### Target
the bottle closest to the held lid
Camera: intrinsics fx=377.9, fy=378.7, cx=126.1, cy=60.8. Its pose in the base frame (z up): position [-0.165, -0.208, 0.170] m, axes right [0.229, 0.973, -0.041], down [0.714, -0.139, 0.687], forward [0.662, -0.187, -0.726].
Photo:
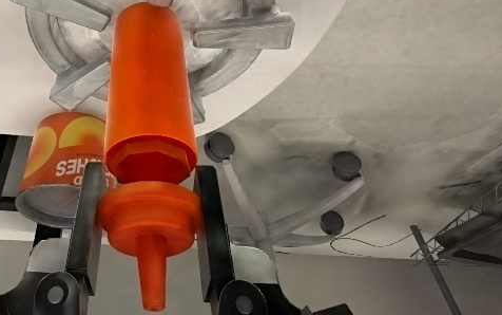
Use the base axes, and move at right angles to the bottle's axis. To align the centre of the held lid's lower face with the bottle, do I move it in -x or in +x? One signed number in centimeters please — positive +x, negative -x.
-0.03
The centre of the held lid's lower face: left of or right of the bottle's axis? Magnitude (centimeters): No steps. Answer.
Left, 0.01 cm
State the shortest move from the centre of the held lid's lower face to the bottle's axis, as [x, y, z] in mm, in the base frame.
[-0.3, 0.2, 0.0]
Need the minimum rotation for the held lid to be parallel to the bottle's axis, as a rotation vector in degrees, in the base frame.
[0, -1, 0]
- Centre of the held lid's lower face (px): (150, 206)
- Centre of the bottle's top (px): (150, 171)
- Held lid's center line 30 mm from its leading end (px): (150, 308)
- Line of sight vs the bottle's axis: 60°
